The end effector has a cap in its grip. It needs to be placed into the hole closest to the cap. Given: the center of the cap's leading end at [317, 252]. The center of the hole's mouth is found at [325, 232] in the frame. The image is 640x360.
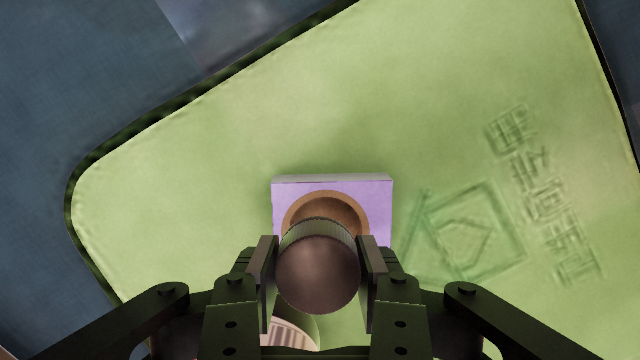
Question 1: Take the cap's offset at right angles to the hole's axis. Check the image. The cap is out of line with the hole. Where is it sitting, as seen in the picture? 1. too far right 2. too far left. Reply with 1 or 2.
2
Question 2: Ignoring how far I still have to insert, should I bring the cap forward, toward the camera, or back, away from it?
I should bring it back.
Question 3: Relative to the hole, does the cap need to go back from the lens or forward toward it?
Back from the lens, 4.6 mm.
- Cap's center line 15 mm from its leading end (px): [317, 267]
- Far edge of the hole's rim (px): [327, 266]
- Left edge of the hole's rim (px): [288, 235]
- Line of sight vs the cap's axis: 23 degrees
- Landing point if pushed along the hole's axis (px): [316, 224]
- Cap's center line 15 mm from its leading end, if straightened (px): [318, 268]
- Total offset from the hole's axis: 6.2 mm
